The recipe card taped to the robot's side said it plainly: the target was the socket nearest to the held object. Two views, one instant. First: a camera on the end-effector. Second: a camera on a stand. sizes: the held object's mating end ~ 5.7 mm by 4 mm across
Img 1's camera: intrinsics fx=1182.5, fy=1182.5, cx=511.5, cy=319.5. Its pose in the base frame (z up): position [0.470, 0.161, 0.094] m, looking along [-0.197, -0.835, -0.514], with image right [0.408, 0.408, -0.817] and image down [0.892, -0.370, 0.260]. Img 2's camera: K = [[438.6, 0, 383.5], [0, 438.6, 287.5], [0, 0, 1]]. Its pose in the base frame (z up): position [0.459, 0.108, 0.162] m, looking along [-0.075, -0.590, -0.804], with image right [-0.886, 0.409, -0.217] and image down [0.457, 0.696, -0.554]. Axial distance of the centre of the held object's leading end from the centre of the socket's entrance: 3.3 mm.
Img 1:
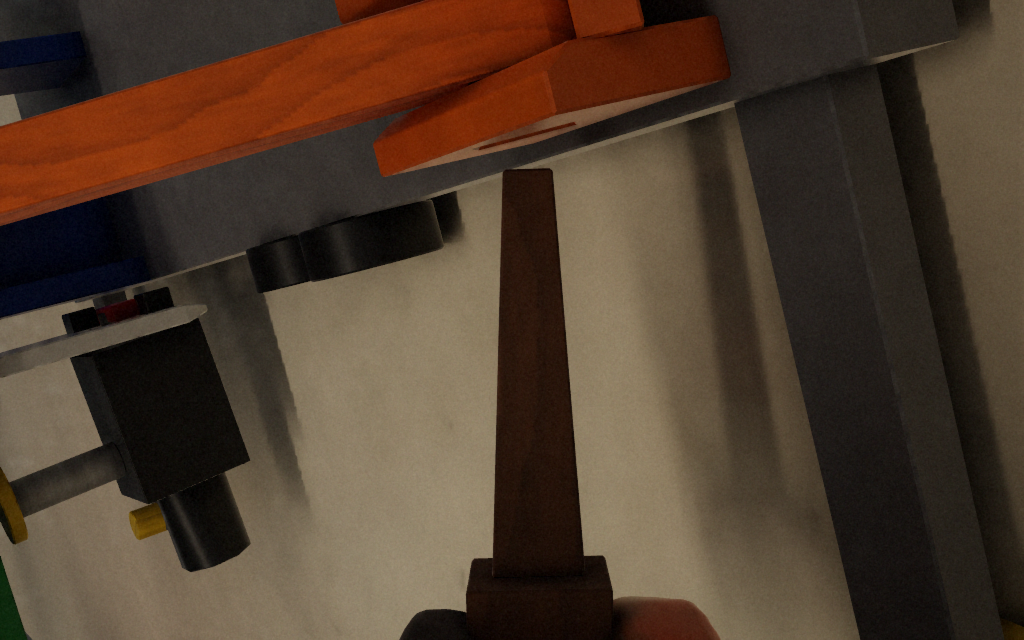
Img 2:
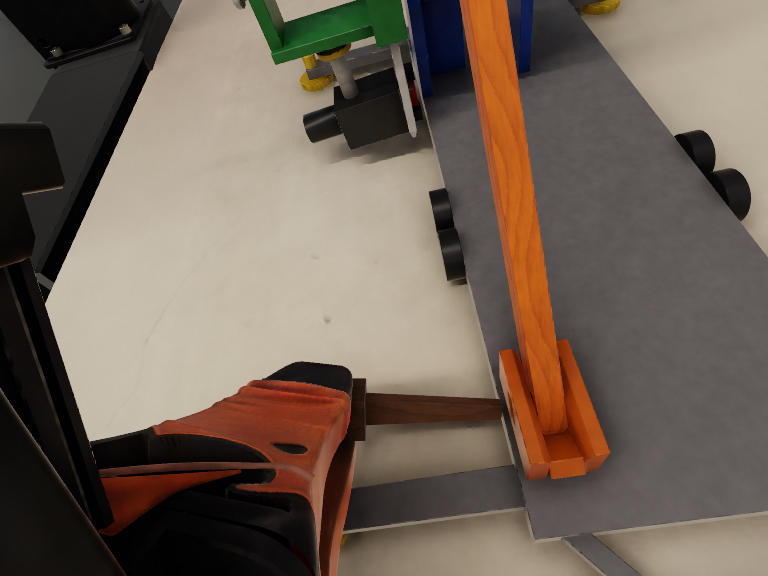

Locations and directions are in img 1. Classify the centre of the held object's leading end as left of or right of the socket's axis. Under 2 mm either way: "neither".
neither
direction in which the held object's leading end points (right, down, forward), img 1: [-0.03, -1.00, -0.07]
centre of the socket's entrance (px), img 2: (511, 408)
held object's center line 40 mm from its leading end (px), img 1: (538, 572)
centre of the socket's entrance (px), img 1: (523, 135)
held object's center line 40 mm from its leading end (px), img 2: (365, 408)
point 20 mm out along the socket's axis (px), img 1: (577, 332)
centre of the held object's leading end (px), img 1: (527, 169)
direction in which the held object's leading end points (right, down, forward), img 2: [1.00, 0.00, -0.02]

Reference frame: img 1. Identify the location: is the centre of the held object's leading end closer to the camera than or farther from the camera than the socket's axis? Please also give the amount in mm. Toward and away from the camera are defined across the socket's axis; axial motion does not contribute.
closer, 0.2 mm
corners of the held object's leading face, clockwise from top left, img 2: (499, 398), (502, 406), (501, 420), (498, 411)

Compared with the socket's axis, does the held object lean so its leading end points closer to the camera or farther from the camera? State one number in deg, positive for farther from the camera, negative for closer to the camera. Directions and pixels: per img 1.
2

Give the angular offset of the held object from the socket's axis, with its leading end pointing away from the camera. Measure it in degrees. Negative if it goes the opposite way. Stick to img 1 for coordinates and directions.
2
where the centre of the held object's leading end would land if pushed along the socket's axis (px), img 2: (511, 407)

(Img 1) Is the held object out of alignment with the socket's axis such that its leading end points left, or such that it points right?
right

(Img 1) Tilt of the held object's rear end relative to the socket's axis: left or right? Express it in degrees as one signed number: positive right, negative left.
-14
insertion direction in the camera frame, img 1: [-0.27, -0.96, -0.09]

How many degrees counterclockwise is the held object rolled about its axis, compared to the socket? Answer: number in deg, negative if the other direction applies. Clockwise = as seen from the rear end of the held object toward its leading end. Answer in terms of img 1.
-5
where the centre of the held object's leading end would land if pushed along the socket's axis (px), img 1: (518, 137)
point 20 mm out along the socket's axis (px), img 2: (445, 420)
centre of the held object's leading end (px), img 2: (500, 409)
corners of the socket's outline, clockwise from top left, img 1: (477, 147), (566, 121), (568, 124), (483, 148)
